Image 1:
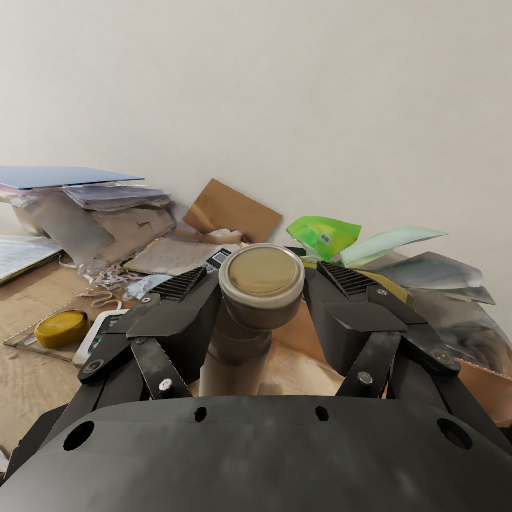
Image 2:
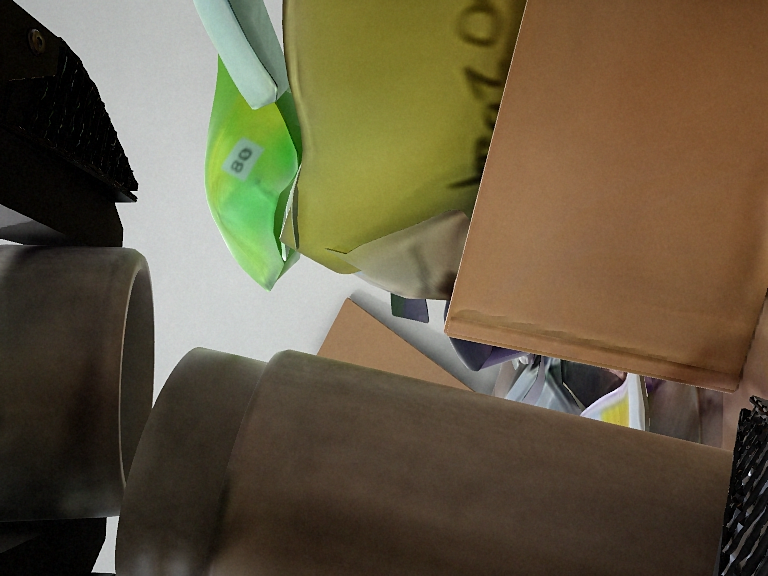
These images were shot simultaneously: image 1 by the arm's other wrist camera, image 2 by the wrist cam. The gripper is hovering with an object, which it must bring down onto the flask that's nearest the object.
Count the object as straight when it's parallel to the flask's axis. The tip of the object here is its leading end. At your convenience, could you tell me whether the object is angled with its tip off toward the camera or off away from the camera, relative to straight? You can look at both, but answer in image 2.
Away
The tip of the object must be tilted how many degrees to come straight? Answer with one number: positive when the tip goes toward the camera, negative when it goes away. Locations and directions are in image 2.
+10.8°
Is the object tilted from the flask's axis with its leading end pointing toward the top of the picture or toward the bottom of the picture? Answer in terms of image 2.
up
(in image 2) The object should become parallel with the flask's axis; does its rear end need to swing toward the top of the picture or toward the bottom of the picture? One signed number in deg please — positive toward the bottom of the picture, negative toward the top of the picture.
-13.7
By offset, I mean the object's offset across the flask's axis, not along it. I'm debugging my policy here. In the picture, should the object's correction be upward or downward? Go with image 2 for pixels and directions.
Downward
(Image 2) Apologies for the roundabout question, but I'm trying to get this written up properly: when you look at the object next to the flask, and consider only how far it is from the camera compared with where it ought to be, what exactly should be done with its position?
Move it closer to the camera
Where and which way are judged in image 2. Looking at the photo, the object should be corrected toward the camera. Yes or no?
Yes
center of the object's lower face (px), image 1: (263, 297)
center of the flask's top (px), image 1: (240, 315)
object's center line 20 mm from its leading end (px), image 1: (262, 280)
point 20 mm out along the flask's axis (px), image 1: (243, 296)
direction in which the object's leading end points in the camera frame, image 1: [0.07, 0.79, 0.62]
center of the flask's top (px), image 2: (169, 466)
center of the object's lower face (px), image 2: (139, 378)
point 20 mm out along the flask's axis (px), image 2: (83, 446)
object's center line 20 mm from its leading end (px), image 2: (49, 378)
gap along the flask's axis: 14.7 mm
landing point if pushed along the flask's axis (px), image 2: (199, 392)
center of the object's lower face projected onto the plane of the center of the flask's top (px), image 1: (260, 310)
